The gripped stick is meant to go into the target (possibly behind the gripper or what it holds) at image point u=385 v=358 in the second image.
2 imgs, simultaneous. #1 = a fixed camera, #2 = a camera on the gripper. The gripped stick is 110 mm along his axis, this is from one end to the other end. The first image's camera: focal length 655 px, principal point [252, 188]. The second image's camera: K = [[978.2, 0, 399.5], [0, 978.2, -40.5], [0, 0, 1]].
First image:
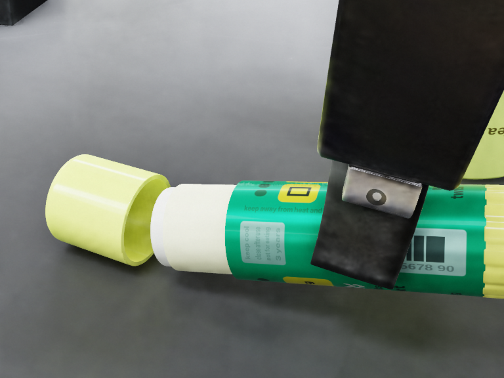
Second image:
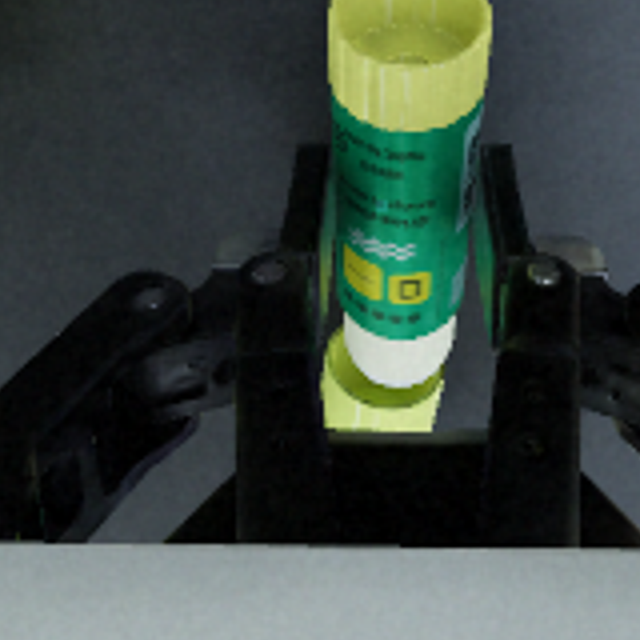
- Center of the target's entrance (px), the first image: [148, 220]
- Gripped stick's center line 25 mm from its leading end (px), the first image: [242, 229]
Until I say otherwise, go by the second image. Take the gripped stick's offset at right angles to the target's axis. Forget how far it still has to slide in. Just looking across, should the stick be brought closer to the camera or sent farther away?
farther away
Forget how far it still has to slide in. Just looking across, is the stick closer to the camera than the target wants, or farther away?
closer
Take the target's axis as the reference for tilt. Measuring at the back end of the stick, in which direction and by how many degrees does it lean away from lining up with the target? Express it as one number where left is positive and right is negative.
+5°
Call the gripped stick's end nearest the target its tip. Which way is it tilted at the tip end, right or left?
right
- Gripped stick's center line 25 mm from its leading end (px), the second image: [400, 282]
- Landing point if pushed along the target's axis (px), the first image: [144, 219]
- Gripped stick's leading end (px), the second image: [398, 340]
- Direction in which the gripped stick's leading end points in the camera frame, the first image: [-0.94, -0.02, 0.33]
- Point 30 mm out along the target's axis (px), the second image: [402, 271]
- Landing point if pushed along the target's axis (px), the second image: [393, 364]
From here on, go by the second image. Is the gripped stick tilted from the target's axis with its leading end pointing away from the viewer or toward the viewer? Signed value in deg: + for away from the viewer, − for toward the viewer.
+13
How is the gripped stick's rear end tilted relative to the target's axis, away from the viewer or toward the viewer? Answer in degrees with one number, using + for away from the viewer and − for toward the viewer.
-13
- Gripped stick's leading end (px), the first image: [168, 226]
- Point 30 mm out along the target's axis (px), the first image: [231, 246]
